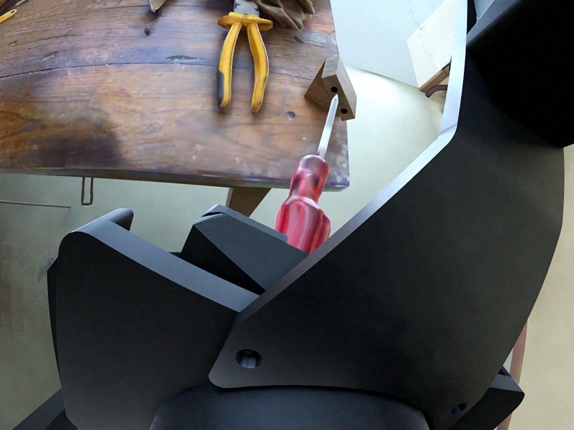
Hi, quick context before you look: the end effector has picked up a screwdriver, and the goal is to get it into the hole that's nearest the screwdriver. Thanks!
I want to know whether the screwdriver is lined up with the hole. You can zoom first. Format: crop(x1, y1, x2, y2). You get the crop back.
crop(260, 60, 360, 160)
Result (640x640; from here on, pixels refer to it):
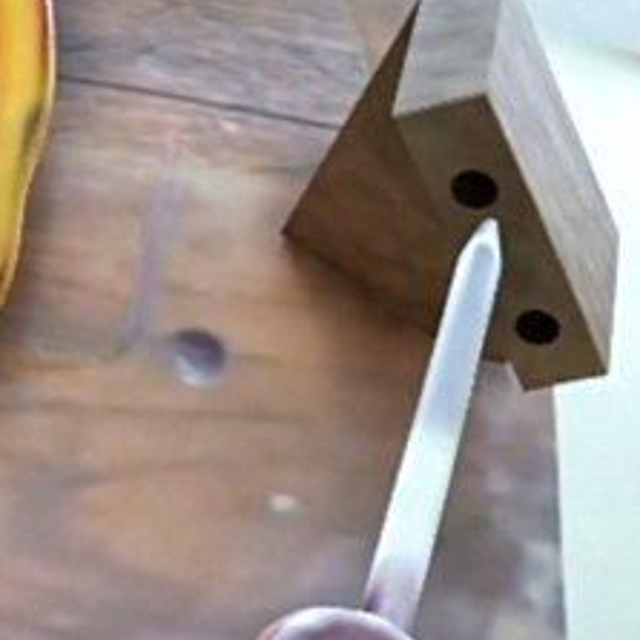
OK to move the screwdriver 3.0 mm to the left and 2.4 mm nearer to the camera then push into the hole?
Not yet. Tilt the screwdriver's back end 3° to the right and 7° further from the camera, pivoting on its leading end. Then make that move, and guide it straight in.
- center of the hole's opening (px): [474, 189]
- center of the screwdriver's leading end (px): [490, 225]
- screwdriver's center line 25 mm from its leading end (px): [464, 312]
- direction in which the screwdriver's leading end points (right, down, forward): [0.27, -0.77, 0.59]
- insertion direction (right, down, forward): [0.21, -0.85, 0.49]
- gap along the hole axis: 4.7 mm
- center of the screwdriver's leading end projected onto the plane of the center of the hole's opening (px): [493, 207]
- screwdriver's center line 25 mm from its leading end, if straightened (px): [472, 334]
